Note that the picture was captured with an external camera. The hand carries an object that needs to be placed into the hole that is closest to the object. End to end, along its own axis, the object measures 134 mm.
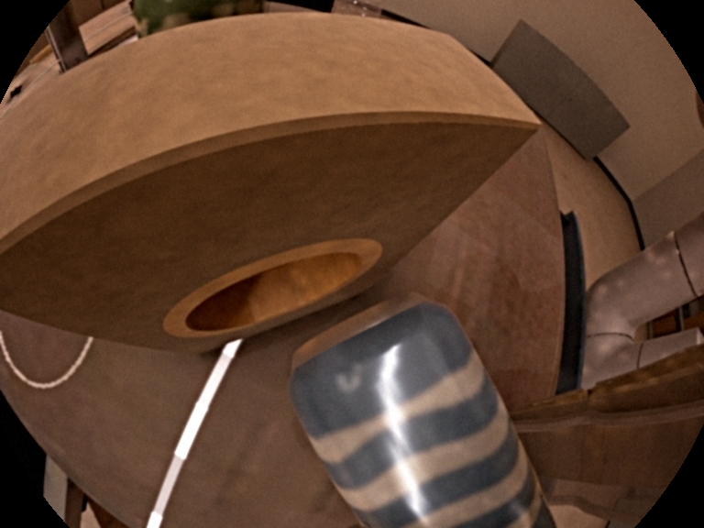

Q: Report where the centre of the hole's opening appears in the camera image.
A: (277, 298)

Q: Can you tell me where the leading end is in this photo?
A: (356, 328)

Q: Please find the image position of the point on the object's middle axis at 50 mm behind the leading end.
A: (433, 468)

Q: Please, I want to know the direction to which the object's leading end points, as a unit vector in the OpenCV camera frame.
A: [-0.45, -0.82, 0.35]

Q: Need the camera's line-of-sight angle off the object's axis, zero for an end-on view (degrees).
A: 82°

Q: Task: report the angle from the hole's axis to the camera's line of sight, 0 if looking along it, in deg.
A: 77°

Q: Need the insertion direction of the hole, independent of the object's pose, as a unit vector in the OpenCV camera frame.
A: [-0.41, -0.88, 0.23]

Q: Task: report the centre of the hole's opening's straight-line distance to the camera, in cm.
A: 7.8 cm

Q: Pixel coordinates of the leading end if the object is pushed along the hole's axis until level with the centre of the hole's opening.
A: (334, 278)

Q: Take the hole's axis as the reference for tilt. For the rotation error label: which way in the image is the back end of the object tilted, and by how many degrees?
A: Right, 2°

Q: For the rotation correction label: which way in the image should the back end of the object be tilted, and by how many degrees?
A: Left, 2°

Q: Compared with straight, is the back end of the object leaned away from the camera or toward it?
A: Toward the camera

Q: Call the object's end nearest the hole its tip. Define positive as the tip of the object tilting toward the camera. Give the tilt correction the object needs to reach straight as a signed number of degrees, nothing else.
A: 8

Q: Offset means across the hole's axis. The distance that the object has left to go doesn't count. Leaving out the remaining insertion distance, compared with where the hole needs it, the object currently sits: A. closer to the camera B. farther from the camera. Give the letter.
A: B

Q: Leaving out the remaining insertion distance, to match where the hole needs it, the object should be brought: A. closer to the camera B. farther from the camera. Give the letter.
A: A
